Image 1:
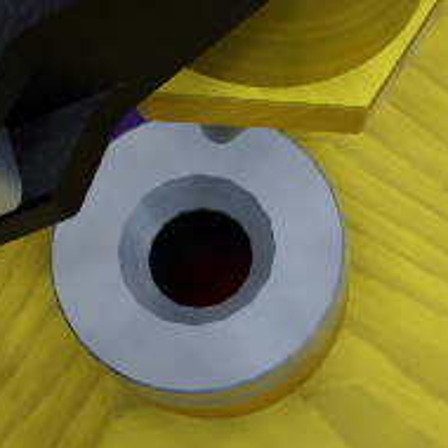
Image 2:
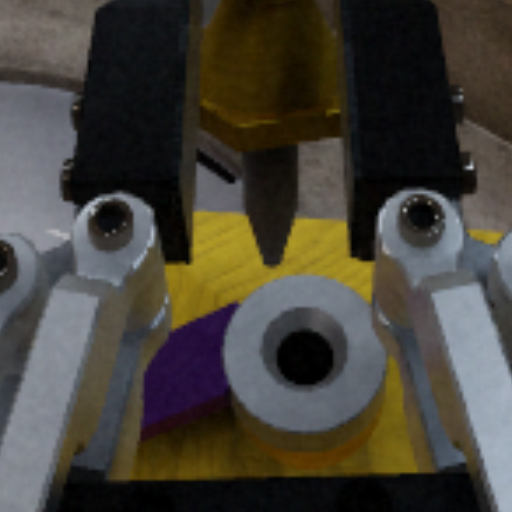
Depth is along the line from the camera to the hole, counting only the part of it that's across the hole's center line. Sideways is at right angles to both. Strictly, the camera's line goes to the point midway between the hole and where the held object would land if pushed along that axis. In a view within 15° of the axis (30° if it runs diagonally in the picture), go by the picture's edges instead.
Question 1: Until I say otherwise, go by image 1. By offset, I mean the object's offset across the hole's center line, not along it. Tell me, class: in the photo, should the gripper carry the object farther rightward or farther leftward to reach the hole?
It should carry it farther leftward.
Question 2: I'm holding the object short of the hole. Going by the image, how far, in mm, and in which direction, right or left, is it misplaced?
6.8 mm, right
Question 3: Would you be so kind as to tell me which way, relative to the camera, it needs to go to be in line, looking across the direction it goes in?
Toward the camera
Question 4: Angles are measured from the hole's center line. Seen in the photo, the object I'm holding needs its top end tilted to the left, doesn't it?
Yes
